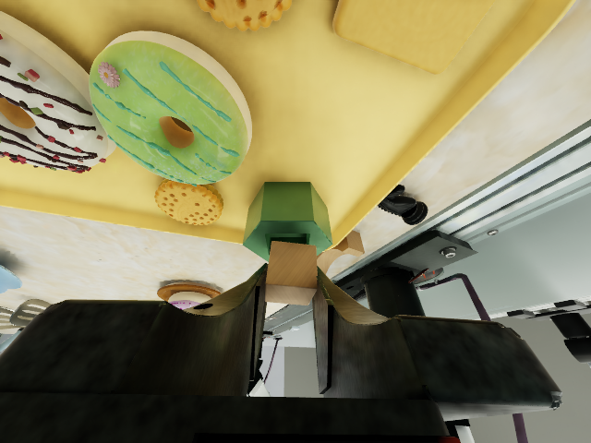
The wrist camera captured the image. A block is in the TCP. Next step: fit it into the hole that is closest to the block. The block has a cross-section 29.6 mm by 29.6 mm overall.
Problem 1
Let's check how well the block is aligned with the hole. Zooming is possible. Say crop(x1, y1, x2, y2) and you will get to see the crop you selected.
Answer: crop(240, 210, 360, 330)
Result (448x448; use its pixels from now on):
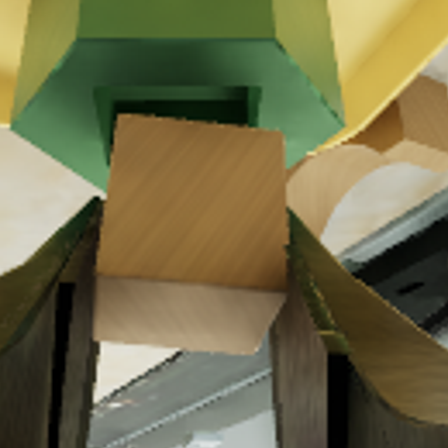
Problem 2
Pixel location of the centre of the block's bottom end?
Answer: (192, 164)
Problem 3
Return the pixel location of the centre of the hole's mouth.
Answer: (178, 130)
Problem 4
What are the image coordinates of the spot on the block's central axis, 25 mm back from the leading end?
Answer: (184, 292)
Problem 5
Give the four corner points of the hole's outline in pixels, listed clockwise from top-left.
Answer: (91, 86), (262, 85), (251, 166), (107, 167)
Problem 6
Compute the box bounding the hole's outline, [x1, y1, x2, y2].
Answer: [91, 85, 262, 167]
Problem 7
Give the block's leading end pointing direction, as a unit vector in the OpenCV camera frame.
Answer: [0.04, -0.75, 0.65]
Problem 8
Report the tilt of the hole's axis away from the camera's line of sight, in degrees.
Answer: 59.2°
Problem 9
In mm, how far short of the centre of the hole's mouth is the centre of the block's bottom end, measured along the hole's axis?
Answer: 11 mm
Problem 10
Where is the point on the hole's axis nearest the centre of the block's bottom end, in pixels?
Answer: (178, 179)
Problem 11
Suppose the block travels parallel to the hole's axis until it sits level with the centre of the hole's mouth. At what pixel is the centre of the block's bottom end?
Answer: (191, 114)
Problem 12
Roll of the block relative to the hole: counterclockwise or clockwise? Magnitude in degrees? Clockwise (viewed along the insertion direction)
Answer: clockwise, 6.9°
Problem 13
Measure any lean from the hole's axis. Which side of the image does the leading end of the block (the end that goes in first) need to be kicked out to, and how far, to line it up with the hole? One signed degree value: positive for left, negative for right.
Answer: 3.3°
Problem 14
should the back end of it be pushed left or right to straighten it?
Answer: right
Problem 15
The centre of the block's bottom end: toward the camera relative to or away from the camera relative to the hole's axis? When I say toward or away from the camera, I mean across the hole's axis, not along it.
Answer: toward
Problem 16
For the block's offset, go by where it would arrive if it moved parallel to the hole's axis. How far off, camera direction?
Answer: 6 mm too close to the camera.
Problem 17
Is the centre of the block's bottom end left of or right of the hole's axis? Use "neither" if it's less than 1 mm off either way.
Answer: right
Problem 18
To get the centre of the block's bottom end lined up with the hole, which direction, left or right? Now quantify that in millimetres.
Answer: left, 3 mm
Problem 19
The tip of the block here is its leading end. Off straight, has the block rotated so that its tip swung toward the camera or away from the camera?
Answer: Away from the camera
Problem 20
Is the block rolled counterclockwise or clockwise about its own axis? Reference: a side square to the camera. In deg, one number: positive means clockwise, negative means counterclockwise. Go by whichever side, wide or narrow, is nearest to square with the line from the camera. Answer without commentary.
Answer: +5.2
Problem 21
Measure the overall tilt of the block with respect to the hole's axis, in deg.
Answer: 4.7°
